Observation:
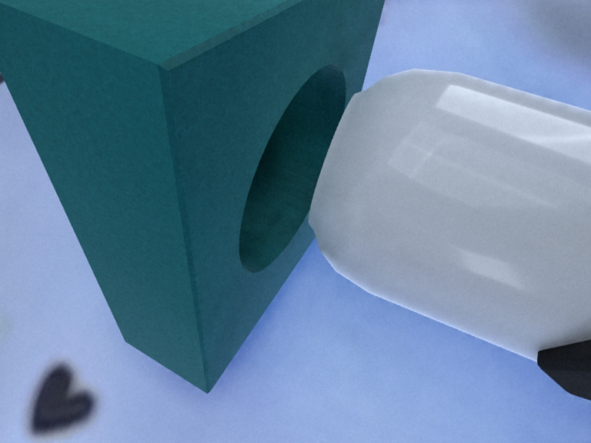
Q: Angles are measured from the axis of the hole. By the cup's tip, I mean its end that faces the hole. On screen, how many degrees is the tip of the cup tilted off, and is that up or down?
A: 3°, down

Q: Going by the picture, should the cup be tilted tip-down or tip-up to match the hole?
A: tip-up

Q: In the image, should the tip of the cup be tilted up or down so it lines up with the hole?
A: up

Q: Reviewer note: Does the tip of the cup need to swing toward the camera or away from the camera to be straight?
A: The tip needs to swing 7° away from the camera.

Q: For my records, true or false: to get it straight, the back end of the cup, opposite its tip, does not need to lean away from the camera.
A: True

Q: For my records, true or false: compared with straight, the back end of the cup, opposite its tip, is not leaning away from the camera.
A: False

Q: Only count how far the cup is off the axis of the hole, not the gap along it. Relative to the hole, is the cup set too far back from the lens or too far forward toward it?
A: Too far forward toward the lens, 2.8 mm.

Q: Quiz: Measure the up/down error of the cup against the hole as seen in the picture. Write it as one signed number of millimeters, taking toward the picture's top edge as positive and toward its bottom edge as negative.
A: +7.6 mm
